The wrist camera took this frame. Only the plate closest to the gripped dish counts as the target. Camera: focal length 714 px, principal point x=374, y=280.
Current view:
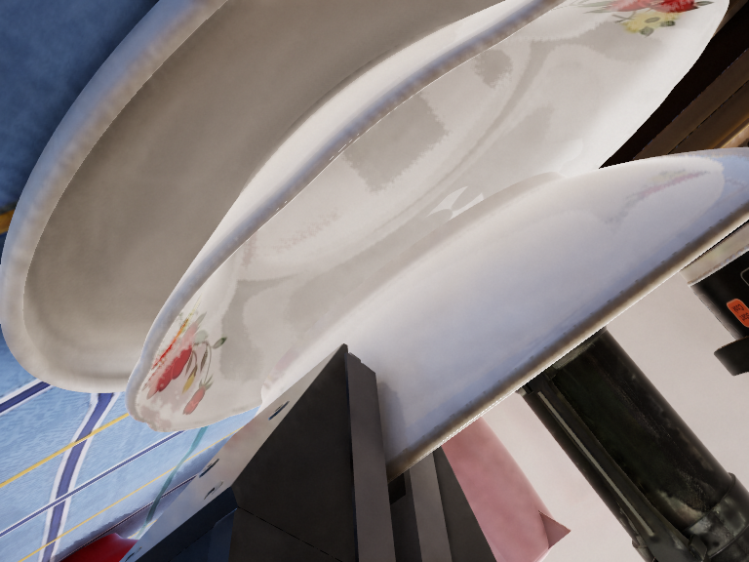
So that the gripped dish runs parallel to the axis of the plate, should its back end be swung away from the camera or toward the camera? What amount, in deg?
0°
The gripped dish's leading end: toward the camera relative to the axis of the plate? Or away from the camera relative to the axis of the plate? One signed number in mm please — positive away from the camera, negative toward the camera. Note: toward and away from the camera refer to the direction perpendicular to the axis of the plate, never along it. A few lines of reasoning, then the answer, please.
Leading end at x=416, y=293, plate at x=440, y=236
Gap along the axis ≈ 9.6 mm
Pushed straight in, it lands at x=394, y=264
Its miss has a component of 5.4 px toward the camera
Scale that way ≈ 0.83 px/mm
Offset = 5.4 / 0.83 = 6.5 mm
So: -6.5
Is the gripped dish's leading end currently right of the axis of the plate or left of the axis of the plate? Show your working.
Leading end at x=416, y=293, plate at x=440, y=236
Gap along the axis ≈ 9.6 mm
Pushed straight in, it lands at x=394, y=264
Its miss has a component of 53.9 px left
Scale that way ≈ 3.77 px/mm
Offset = 53.9 / 3.77 = 14.3 mm
So: left
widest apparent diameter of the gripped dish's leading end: 377 px
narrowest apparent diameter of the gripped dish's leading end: 68 px
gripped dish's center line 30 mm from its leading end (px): x=486, y=388
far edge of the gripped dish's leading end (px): x=435, y=310
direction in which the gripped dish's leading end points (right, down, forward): [-0.57, -0.79, 0.22]
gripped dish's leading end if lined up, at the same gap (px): x=462, y=264
